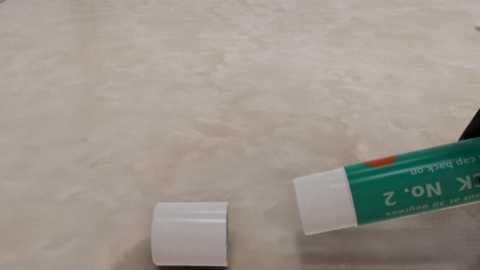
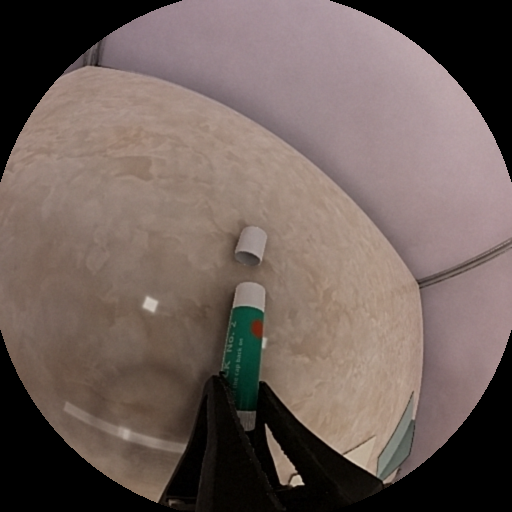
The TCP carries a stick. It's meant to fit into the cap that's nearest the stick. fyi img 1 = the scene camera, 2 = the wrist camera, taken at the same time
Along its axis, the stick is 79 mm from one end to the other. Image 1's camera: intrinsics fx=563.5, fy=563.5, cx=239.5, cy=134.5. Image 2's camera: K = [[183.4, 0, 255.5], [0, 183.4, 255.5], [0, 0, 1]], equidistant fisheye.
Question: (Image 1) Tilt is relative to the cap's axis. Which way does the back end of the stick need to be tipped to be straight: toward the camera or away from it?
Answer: The back end needs to be tipped away from the camera.

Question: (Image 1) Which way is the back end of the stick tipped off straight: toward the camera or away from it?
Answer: The back end is tipped toward the camera.

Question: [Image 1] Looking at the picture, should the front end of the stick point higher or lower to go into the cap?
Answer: higher

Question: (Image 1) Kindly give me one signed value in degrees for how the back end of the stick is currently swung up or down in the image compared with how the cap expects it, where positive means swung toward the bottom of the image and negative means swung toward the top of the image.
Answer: -12°
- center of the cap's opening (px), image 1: (227,233)
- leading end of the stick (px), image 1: (299,207)
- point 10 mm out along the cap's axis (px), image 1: (259,233)
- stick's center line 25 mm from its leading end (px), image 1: (379,190)
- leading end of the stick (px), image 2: (250,290)
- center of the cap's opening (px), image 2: (247,259)
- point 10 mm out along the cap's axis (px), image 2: (243,271)
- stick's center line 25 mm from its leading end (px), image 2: (246,328)
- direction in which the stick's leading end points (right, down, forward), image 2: [0.09, -0.73, 0.67]
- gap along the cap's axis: 22 mm
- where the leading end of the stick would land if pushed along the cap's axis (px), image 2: (258,259)
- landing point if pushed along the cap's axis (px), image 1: (227,206)

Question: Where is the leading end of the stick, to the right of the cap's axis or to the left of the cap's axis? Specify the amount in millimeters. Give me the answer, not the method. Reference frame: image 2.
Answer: right, 7 mm

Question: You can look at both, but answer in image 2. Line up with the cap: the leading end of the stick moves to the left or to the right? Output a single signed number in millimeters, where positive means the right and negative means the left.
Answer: -7

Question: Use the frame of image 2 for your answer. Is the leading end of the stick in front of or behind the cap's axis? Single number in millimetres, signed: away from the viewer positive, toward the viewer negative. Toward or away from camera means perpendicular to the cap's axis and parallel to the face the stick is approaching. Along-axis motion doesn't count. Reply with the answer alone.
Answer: -4

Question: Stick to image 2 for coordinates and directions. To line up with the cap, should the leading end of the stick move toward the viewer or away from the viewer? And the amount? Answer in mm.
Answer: away, 4 mm
